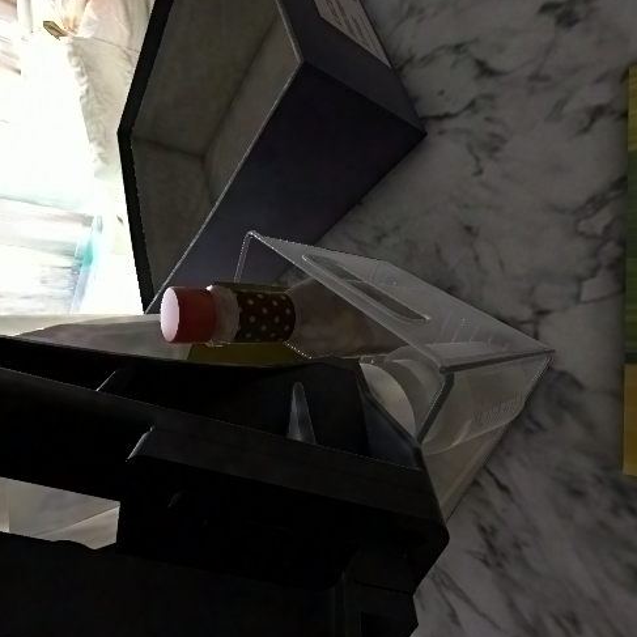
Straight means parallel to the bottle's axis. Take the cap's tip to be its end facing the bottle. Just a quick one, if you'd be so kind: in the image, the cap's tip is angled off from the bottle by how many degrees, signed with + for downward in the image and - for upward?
-4°

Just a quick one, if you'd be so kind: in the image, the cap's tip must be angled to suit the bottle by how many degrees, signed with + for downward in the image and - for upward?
+4°

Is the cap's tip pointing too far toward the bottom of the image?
No

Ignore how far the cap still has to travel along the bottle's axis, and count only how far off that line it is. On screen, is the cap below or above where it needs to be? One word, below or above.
below
